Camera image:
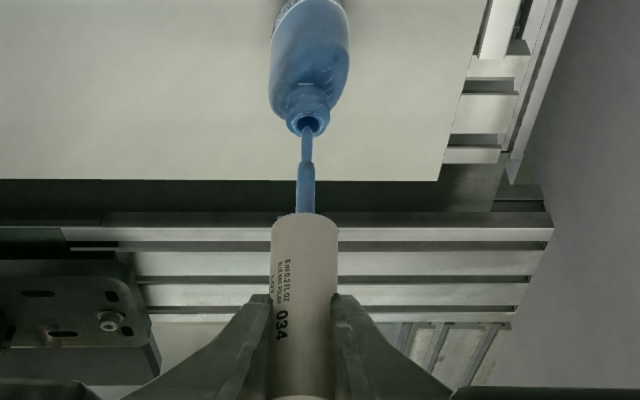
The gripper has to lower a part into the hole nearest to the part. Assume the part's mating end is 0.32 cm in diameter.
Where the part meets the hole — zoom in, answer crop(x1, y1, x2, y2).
crop(250, 100, 370, 220)
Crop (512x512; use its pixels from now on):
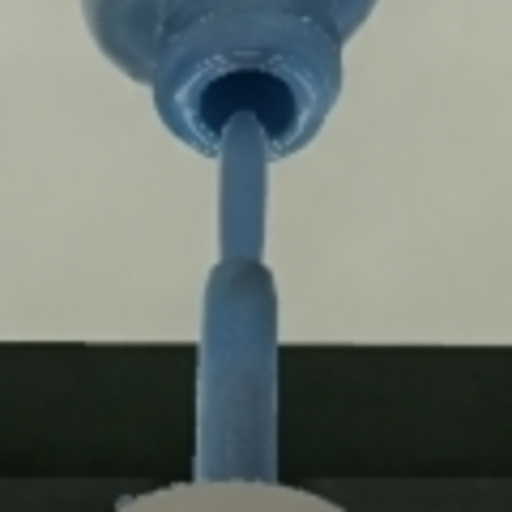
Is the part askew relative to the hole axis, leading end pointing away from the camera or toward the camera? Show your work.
If it were straight, the part would be seen about 42° from end-on
It's seen about 49° from end-on
Its rear end leans 49 - 42 = 7° away from the camera, so its leading end points toward the camera
=> Toward
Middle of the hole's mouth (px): (247, 108)
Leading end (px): (244, 116)
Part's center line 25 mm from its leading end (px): (236, 428)
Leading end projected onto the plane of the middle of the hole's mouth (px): (244, 105)
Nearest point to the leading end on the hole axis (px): (247, 118)
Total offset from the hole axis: 0.3 mm
